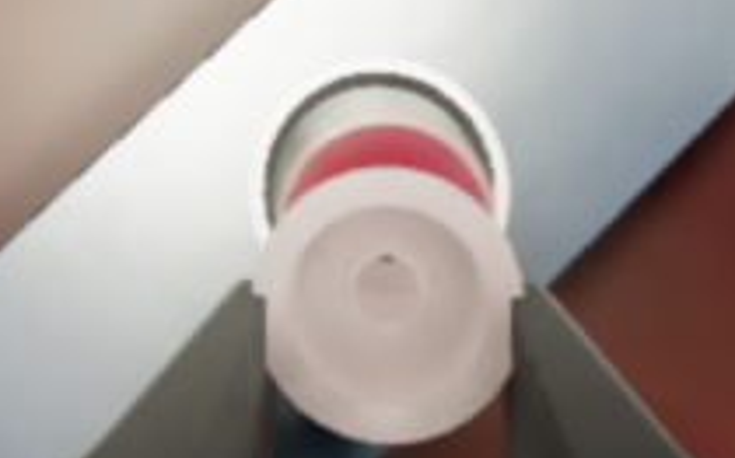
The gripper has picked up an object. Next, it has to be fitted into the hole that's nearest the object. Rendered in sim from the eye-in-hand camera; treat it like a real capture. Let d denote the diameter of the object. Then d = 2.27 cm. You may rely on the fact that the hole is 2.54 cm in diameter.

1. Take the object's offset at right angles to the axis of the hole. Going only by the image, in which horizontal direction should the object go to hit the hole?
Leftward

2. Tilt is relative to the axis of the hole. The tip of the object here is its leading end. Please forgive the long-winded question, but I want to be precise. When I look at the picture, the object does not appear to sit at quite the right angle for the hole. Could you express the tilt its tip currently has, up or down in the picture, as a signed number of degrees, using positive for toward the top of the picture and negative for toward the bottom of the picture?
+16°

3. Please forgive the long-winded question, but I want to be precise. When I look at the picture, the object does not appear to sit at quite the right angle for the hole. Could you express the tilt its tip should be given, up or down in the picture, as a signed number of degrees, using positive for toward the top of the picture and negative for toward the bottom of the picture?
-16°

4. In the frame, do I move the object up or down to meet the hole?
up

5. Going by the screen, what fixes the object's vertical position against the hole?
Bring it higher

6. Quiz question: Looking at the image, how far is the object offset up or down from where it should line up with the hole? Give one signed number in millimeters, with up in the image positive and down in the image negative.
-3 mm
